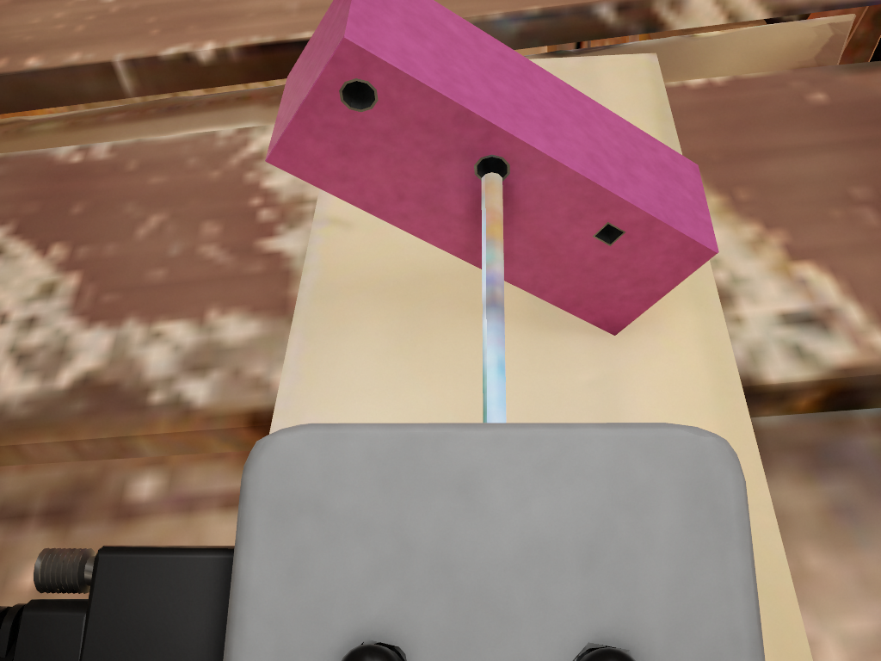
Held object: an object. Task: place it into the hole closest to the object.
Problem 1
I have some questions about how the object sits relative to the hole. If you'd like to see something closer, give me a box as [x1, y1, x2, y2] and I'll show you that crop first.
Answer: [410, 140, 560, 290]
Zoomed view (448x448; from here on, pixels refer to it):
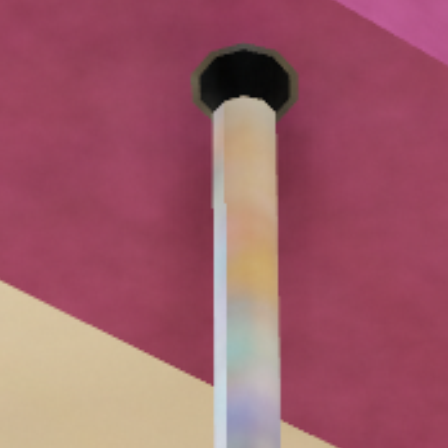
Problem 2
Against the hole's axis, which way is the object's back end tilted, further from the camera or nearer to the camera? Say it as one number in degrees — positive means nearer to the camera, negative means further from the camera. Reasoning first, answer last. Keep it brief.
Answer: Leading end at (244, 108)
30 mm back along its center line: (246, 334)
If it were straight, that would be at (244, 312)
The difference has a component of 23.6 px further from the camera
At about 7.79 px/mm, that's 23.6 / 7.79 = 3.0 mm
Its back end leans asin(3.0 / 30) = 6° that way, so its leading end points nearer to the camera
Final answer: -6
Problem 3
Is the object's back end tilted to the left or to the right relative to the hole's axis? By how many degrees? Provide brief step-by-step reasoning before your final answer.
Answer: Leading end at (244, 108)
30 mm back along its center line: (246, 334)
If it were straight, that would be at (244, 312)
The difference has a component of 2.5 px to the right
At about 10.67 px/mm, that's 2.5 / 10.67 = 0.2 mm
Its back end leans asin(0.2 / 30) = 0° that way
Final answer: 0°
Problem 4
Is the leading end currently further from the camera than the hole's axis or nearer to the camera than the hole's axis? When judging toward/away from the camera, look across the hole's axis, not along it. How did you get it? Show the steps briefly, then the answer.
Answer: Leading end at (244, 108), hole at (244, 87)
Gap along the axis ≈ 1.3 mm
Pushed straight in, it lands at (244, 100)
Its miss has a component of 12.9 px further from the camera
Scale that way ≈ 7.88 px/mm
Offset = 12.9 / 7.88 = 1.6 mm
Final answer: Further
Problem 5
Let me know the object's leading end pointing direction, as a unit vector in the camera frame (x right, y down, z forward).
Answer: [0.03, -0.81, 0.58]
